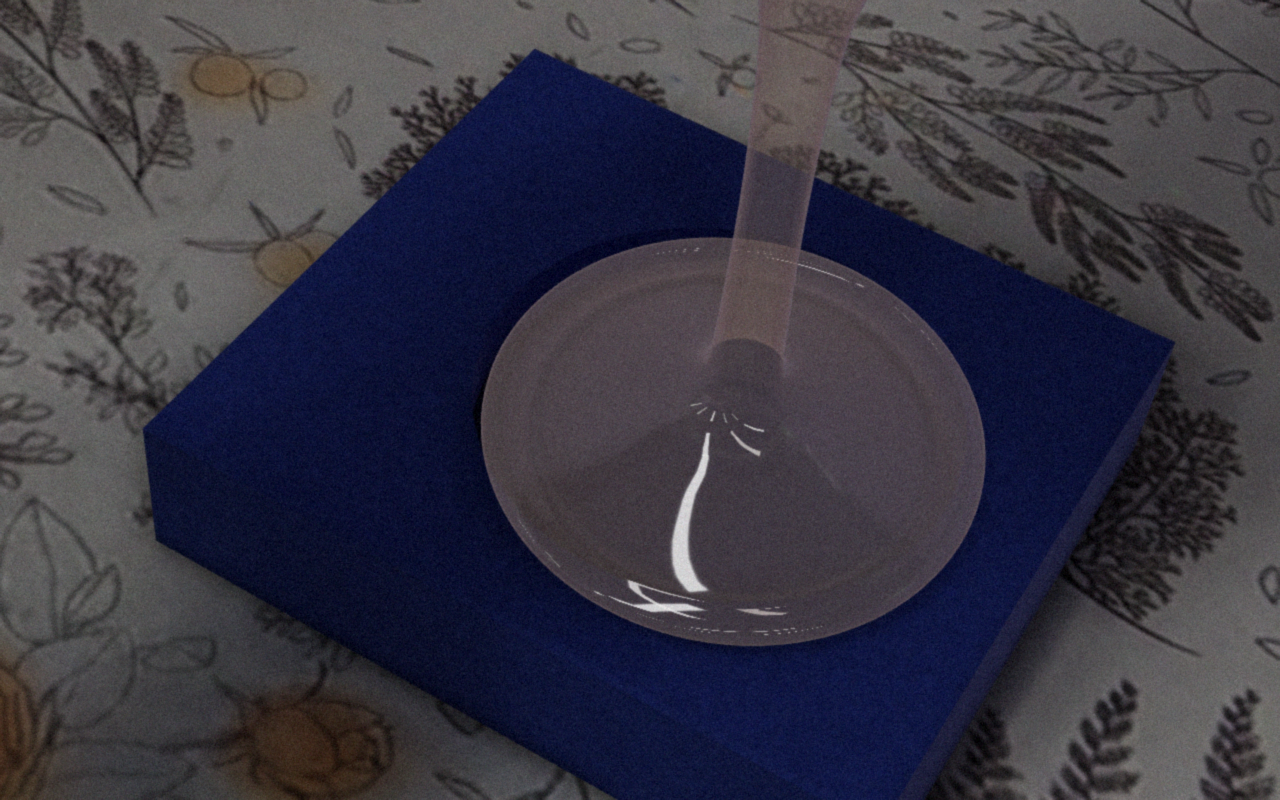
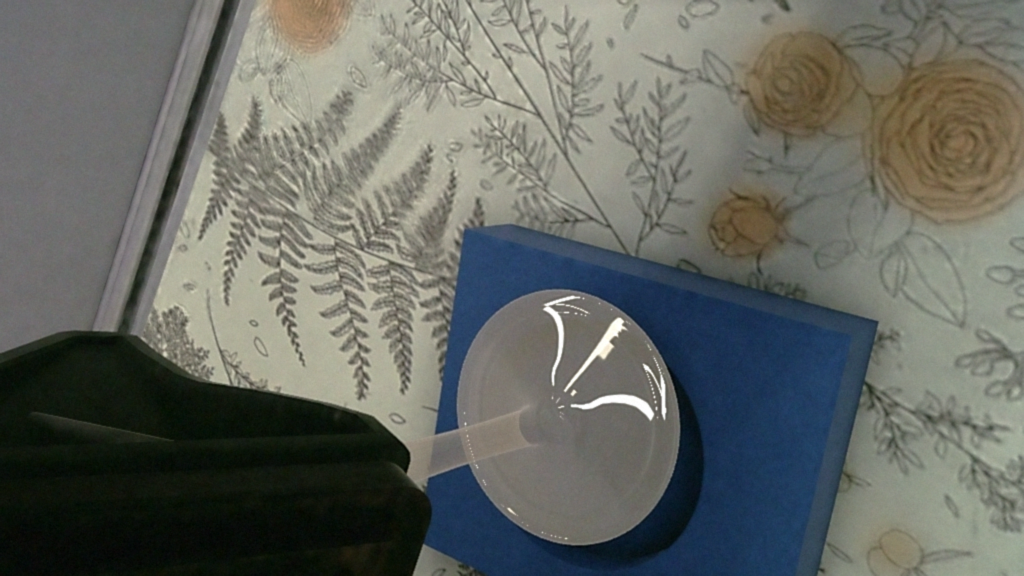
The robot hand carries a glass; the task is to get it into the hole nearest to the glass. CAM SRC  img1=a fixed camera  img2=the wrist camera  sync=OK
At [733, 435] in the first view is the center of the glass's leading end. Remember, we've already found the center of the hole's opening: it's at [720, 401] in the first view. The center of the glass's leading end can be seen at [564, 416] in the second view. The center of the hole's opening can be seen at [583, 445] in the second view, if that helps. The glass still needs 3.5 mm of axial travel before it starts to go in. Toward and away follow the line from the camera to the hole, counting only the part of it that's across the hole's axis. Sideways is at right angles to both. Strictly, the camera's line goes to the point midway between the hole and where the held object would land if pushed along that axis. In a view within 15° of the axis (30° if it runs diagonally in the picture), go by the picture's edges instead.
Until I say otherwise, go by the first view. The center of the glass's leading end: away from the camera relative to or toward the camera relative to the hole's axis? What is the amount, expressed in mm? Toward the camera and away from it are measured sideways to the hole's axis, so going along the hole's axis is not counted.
Toward, 9 mm

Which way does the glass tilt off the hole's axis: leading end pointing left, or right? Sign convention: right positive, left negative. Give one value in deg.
0

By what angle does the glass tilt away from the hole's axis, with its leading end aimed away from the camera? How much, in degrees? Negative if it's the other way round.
4

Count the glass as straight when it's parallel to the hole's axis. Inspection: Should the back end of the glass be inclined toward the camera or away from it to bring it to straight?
The back end should be inclined 4° away from the camera.
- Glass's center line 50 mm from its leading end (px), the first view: [776, 185]
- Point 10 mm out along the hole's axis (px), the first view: [728, 353]
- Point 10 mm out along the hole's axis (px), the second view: [565, 453]
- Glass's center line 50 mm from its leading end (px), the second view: [455, 448]
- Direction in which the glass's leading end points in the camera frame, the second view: [0.55, -0.05, 0.83]
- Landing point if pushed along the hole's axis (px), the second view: [570, 413]
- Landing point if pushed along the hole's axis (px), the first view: [730, 451]
